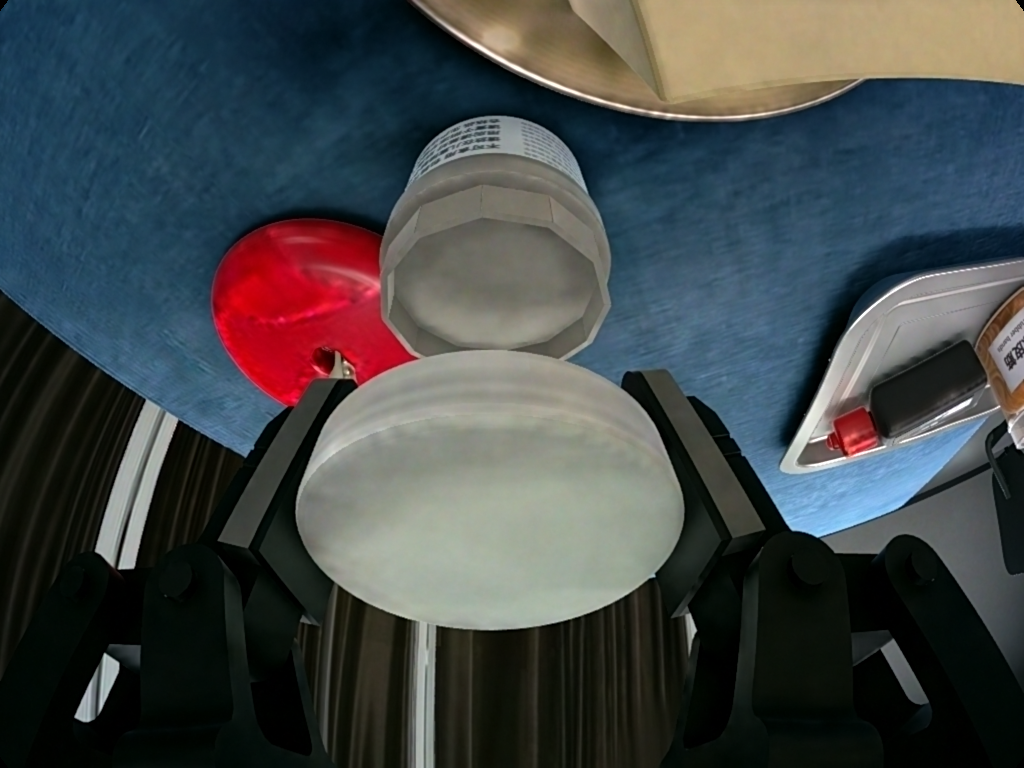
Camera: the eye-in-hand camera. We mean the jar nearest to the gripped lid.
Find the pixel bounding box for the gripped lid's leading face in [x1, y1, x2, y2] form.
[315, 348, 663, 580]

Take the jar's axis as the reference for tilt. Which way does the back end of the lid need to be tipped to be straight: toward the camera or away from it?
The back end needs to be tipped away from the camera.

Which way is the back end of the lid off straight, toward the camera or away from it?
Toward the camera, by 18°.

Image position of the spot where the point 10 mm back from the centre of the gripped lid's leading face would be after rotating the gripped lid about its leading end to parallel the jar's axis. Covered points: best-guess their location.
(489, 564)

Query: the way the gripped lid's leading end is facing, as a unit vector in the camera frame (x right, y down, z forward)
[-0.04, -0.60, 0.80]

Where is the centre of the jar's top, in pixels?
(493, 310)

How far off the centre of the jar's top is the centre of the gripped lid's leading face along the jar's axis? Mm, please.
38 mm

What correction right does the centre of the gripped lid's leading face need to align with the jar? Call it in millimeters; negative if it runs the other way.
0

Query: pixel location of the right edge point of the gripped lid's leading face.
(657, 493)

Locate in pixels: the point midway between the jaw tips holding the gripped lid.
(490, 423)

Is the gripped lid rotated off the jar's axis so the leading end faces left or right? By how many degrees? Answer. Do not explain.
1° left

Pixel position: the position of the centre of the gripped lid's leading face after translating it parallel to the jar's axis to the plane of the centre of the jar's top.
(492, 311)

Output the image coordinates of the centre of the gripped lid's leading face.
(489, 499)
